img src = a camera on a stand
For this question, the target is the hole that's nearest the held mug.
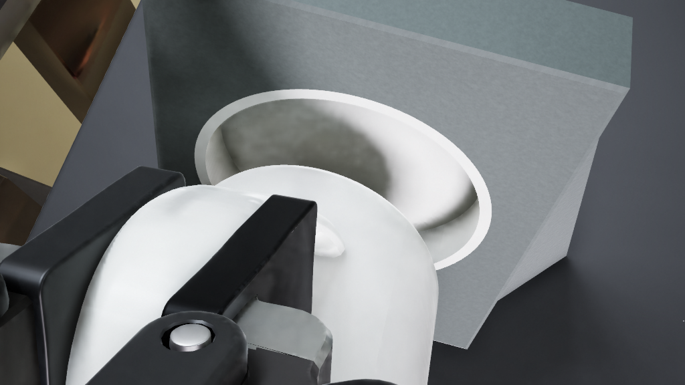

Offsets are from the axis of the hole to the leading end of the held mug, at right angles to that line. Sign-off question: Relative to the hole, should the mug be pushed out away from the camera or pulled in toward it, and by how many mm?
In toward the camera, 15.9 mm
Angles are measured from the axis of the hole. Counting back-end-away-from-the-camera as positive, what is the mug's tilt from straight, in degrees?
-17 degrees
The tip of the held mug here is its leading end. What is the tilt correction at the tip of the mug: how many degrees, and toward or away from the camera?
17° toward the camera
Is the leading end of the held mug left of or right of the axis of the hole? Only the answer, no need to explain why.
left
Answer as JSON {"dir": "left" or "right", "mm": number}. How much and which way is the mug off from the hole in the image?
{"dir": "left", "mm": 1.9}
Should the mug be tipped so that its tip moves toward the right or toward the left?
Its tip should move toward the left.
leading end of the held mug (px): (310, 269)
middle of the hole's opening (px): (339, 195)
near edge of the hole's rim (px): (365, 107)
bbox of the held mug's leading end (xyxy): [191, 162, 437, 359]
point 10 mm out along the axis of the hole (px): (330, 226)
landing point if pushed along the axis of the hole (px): (323, 224)
